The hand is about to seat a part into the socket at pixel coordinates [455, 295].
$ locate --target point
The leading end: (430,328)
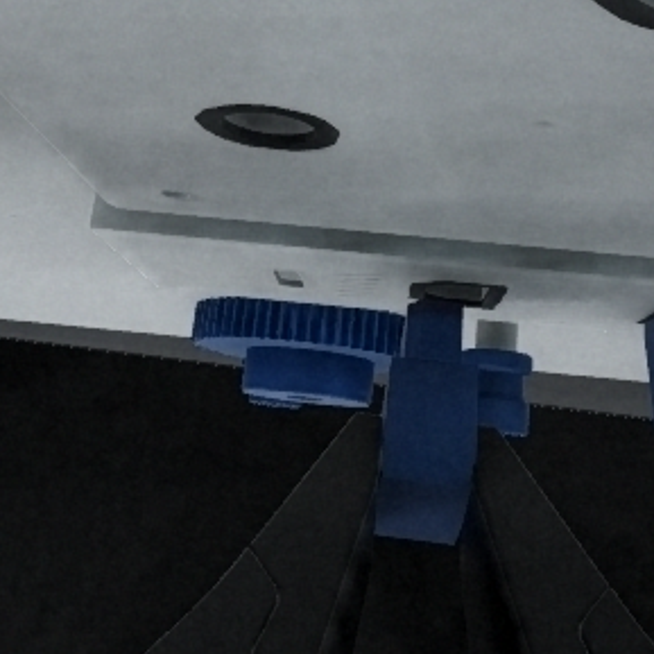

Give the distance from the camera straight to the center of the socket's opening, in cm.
17.1 cm

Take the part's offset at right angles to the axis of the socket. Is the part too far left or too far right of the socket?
left

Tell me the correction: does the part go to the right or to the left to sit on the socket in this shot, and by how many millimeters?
To the right, 3.7 millimeters

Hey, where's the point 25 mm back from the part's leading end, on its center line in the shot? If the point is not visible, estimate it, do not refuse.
(420,497)

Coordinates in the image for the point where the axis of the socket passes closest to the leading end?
(453,339)

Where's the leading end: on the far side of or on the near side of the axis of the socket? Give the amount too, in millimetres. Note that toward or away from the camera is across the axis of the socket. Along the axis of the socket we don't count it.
near side, 10.5 mm

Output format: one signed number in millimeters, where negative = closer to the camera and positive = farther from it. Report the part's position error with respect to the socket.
-10.5

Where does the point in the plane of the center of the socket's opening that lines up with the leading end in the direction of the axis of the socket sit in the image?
(433,281)

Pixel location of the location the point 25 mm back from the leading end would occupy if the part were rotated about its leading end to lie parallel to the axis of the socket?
(417,509)

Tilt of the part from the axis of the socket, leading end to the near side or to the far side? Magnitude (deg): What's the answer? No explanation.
far side, 21 degrees

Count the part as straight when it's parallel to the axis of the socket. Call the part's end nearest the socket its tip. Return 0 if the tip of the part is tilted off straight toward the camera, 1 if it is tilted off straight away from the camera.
1

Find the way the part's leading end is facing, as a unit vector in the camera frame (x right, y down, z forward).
[0.10, -0.72, 0.68]
